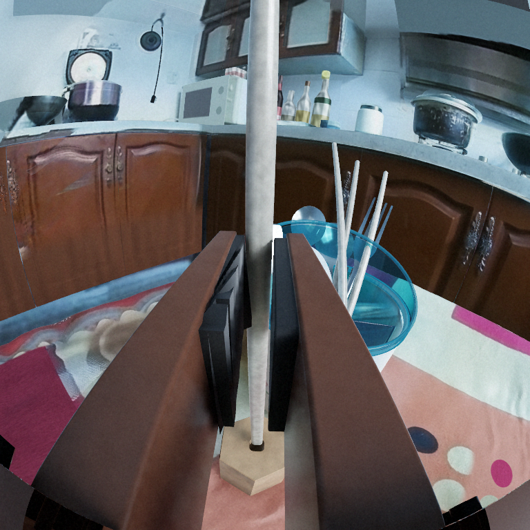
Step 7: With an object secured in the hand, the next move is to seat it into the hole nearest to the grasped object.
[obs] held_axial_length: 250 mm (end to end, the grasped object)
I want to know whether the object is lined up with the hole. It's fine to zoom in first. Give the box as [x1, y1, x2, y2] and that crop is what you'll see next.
[200, 400, 300, 500]
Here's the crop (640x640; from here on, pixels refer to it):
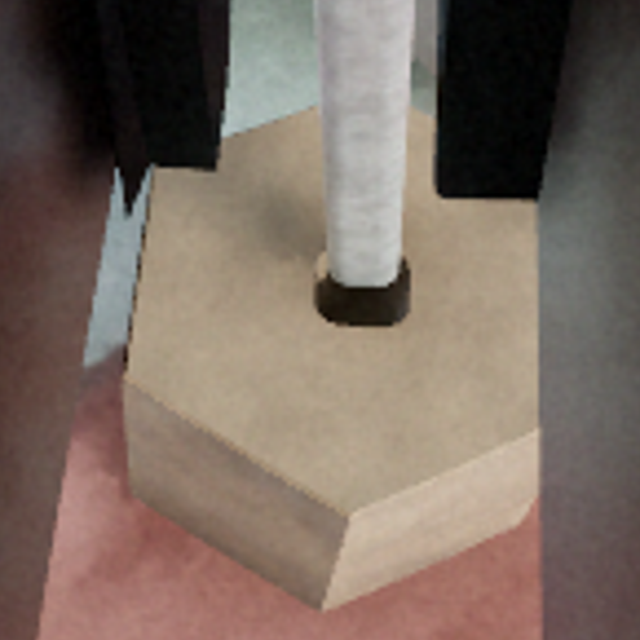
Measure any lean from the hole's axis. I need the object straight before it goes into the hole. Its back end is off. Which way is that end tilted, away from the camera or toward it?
Toward the camera.
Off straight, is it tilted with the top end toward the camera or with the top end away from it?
Top toward
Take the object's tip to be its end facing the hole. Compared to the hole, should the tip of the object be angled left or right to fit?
Left.
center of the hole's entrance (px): [362, 286]
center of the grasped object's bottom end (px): [363, 257]
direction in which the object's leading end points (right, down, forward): [-0.03, 0.85, 0.52]
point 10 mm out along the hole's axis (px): [371, 245]
